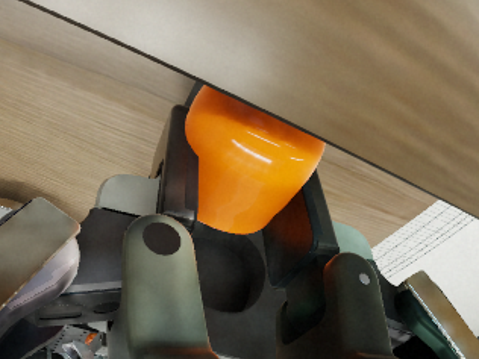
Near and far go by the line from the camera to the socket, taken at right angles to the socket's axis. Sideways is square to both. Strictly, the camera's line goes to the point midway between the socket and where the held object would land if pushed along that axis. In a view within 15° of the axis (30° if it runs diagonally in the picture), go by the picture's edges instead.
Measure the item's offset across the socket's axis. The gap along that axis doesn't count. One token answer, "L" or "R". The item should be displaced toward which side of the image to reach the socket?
R
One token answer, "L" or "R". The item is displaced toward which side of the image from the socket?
L
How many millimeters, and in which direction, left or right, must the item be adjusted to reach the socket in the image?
13.7 mm, right
